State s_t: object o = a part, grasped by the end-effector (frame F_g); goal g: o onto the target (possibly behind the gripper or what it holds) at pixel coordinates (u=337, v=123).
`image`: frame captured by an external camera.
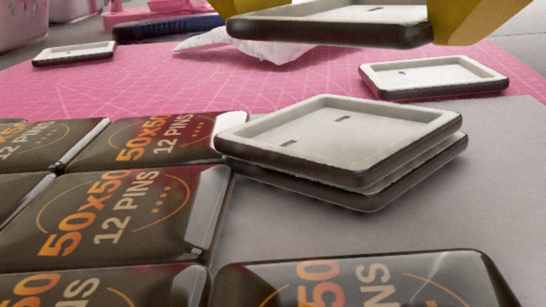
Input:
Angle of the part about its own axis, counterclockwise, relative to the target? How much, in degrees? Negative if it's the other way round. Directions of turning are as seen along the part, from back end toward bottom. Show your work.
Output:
Across its bottom, its midline runs from [297, 28] to [470, 35]
Matched to the target, that would run from [297, 28] to [470, 35]
So it's rolled about 0°
=> 0
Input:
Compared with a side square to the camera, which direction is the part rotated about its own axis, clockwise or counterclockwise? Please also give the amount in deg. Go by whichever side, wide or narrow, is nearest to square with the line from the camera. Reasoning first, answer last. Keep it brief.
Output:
Across its bottom, its midline runs from [297, 28] to [470, 35]
Square to the camera, that would run from [274, 37] to [479, 24]
So it's rolled about 34° clockwise
=> 34° clockwise
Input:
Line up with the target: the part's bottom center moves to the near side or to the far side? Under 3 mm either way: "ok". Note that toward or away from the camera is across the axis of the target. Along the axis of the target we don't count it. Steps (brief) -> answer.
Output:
Bottom at [373, 31], target at [337, 123]
Gap along the axis ≈ 26.0 mm
Pushed straight on, it lands at [375, 136]
Its miss has a component of 14.3 px to the near side
Scale that way ≈ 1.24 px/mm
Offset = 14.3 / 1.24 = 11.5 mm
=> far side
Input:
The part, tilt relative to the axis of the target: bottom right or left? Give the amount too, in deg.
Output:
0°
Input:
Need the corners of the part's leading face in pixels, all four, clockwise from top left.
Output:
[231, 45], [350, 14], [515, 17], [411, 58]
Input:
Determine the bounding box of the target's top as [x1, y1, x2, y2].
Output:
[205, 90, 469, 175]
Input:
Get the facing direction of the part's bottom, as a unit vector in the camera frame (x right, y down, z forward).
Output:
[0.09, 0.93, 0.35]
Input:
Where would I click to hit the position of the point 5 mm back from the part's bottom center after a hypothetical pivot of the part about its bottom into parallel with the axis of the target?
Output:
[372, 9]
